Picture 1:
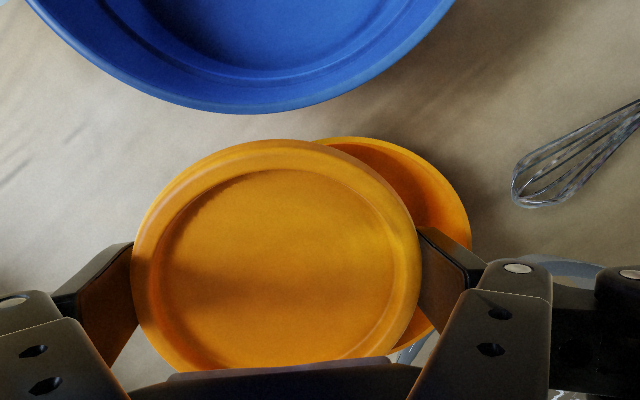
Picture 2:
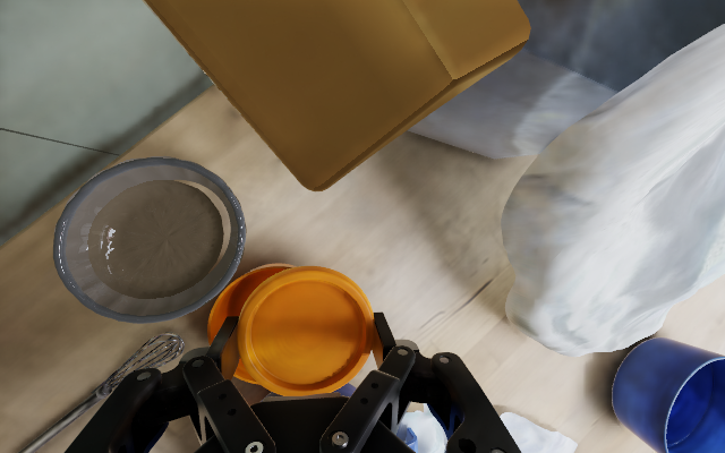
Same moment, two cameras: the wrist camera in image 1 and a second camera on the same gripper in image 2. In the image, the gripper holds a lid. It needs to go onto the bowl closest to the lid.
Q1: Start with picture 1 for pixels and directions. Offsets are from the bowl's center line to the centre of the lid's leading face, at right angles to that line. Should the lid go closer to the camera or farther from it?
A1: Closer
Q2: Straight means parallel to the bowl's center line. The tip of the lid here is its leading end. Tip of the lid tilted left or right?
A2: Left
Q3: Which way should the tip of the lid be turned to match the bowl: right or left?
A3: Right
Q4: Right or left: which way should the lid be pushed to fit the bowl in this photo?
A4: It should be pushed to the right.
